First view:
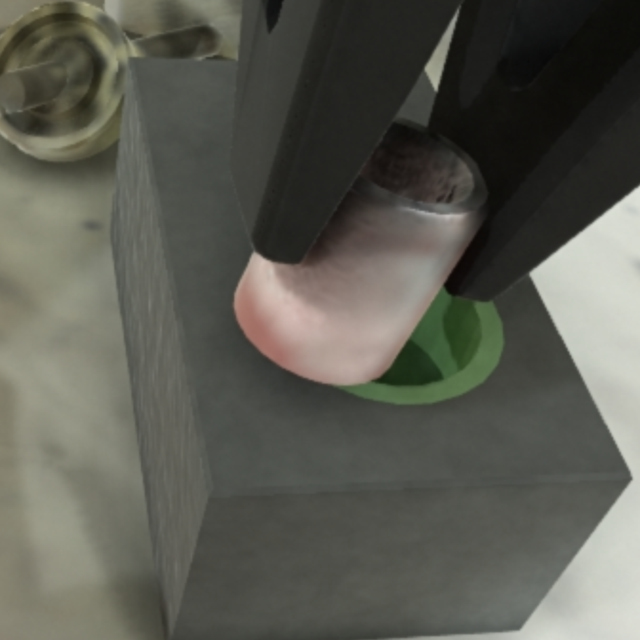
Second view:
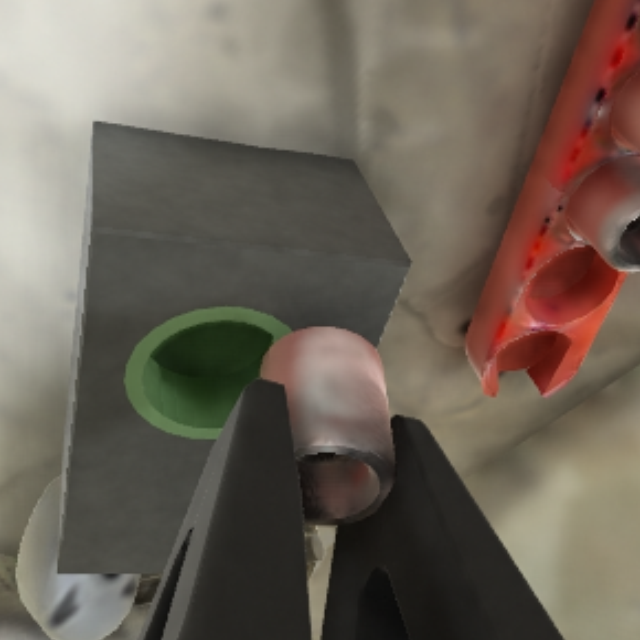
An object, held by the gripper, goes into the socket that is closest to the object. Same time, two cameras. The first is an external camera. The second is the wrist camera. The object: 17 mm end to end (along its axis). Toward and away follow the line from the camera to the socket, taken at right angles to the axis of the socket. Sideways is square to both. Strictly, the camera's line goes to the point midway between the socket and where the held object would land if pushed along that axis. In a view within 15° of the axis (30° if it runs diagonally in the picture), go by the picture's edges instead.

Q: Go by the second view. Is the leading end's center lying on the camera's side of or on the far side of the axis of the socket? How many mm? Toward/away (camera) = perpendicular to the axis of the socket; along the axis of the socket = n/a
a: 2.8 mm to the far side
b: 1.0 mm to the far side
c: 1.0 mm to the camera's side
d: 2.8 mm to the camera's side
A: d

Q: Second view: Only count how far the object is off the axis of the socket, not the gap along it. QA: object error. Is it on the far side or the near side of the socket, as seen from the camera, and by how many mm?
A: Near side, 2.8 mm

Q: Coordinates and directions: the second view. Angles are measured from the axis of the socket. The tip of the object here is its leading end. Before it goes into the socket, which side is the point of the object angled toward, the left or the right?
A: It's angled toward the right.

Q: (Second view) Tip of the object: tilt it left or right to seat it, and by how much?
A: Left by 10°
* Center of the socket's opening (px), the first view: (384, 312)
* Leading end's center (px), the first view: (315, 323)
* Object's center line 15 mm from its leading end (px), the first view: (392, 177)
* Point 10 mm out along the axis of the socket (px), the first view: (414, 232)
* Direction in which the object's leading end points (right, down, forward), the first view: [-0.29, 0.72, 0.63]
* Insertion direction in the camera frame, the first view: [-0.13, 0.69, 0.71]
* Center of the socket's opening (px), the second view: (217, 377)
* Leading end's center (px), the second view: (321, 373)
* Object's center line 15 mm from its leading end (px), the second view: (327, 474)
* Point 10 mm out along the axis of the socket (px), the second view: (227, 436)
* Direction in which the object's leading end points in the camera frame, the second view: [0.01, -0.65, 0.76]
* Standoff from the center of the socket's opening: 6.7 mm
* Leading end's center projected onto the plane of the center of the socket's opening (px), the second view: (308, 336)
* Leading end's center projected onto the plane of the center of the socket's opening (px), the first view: (298, 375)

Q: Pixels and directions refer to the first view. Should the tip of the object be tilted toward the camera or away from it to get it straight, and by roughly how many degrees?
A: Away from the camera, 7°
